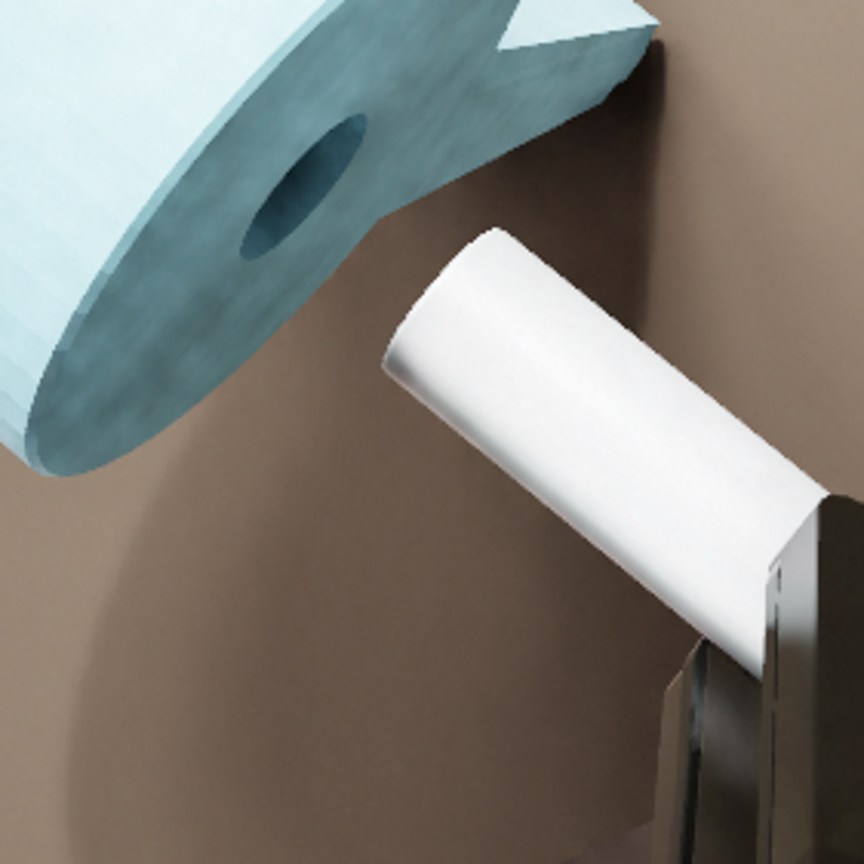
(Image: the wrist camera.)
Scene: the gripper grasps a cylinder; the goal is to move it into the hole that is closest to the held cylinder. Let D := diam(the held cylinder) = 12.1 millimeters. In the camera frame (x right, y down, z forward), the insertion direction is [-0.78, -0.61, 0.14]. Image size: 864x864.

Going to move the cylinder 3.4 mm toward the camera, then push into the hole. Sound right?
No. That move goes the wrong way. Shift the cylinder 3.4 mm away from the camera. Then slide it straight in.
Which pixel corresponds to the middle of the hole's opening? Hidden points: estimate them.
(304, 187)
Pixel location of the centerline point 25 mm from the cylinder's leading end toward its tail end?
(731, 534)
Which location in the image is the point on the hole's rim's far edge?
(321, 201)
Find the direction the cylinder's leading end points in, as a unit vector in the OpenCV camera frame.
[-0.78, -0.61, 0.14]
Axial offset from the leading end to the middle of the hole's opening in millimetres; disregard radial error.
12.8 mm
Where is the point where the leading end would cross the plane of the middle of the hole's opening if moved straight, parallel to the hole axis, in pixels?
(296, 178)
